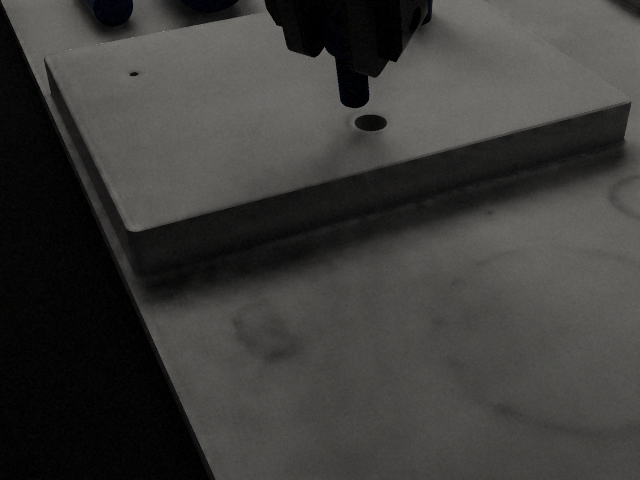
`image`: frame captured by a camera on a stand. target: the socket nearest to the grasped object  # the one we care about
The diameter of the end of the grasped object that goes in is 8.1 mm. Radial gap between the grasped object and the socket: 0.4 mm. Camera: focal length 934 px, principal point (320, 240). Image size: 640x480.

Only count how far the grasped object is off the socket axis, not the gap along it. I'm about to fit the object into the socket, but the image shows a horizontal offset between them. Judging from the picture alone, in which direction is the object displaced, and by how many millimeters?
Left, 4.5 mm.
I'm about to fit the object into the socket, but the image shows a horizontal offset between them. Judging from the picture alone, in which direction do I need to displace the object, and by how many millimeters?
Right, 4.5 mm.
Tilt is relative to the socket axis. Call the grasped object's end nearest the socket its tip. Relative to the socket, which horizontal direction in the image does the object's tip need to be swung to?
Left
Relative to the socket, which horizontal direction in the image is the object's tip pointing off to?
Right
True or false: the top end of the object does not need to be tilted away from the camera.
False
